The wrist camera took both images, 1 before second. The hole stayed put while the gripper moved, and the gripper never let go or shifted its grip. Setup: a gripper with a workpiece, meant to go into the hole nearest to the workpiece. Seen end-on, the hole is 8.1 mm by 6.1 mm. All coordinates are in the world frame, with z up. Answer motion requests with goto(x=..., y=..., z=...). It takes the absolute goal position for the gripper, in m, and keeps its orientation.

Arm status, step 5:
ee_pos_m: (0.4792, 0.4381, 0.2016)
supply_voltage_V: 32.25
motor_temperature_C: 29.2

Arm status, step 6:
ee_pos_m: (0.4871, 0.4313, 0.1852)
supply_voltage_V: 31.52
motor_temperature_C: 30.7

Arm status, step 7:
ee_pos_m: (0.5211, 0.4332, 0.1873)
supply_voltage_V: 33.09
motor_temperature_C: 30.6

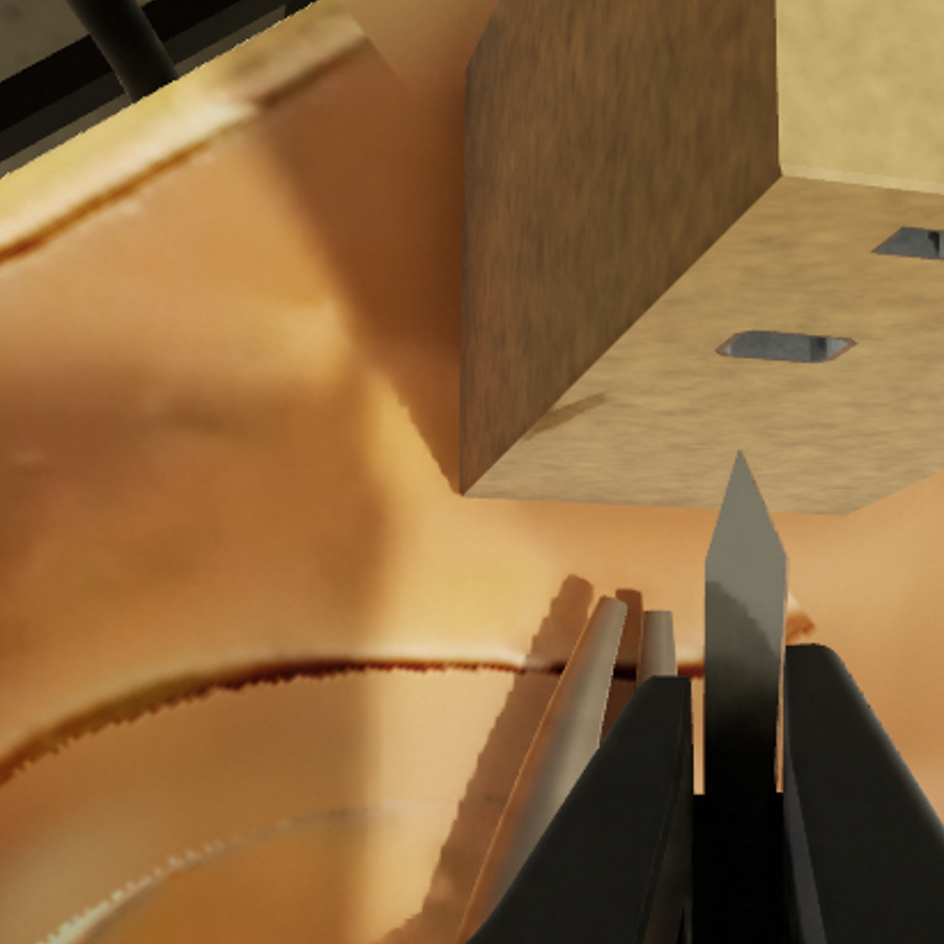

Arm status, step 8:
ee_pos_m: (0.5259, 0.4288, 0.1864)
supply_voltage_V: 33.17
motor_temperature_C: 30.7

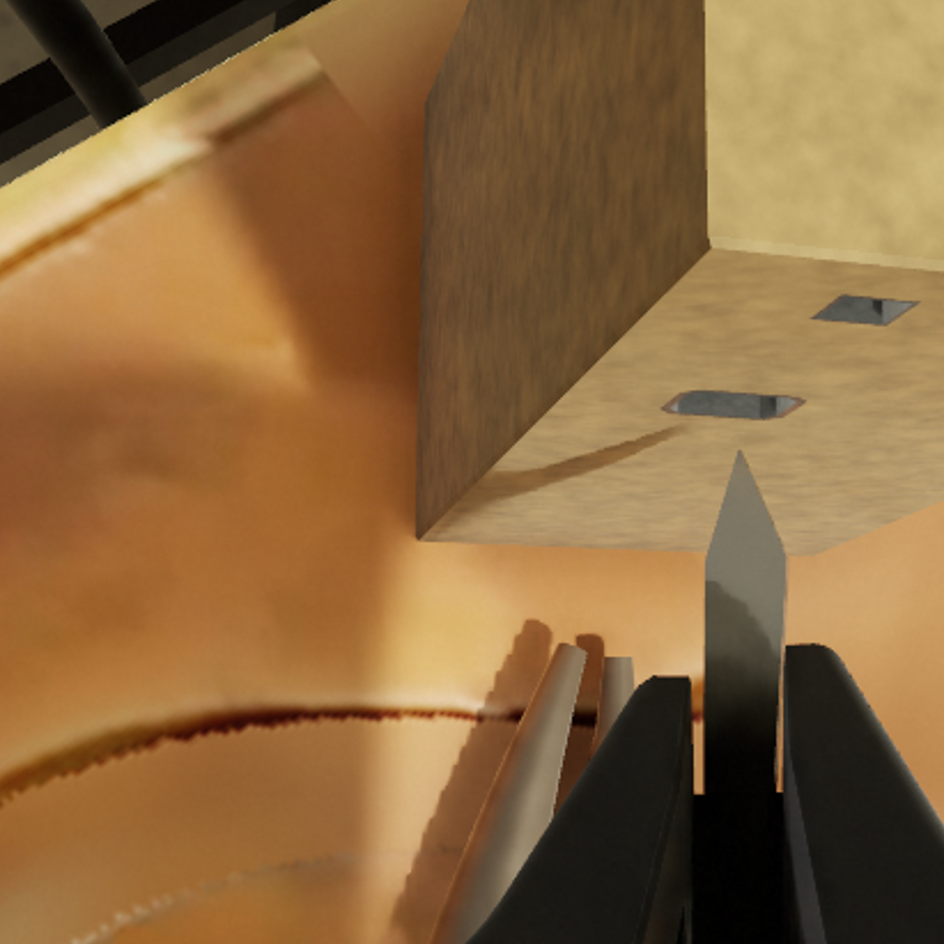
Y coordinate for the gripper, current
0.4288 m
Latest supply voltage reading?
33.17 V
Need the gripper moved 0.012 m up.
goto(x=0.5259, y=0.4288, z=0.1984)
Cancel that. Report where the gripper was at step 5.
(0.4792, 0.4381, 0.2016)
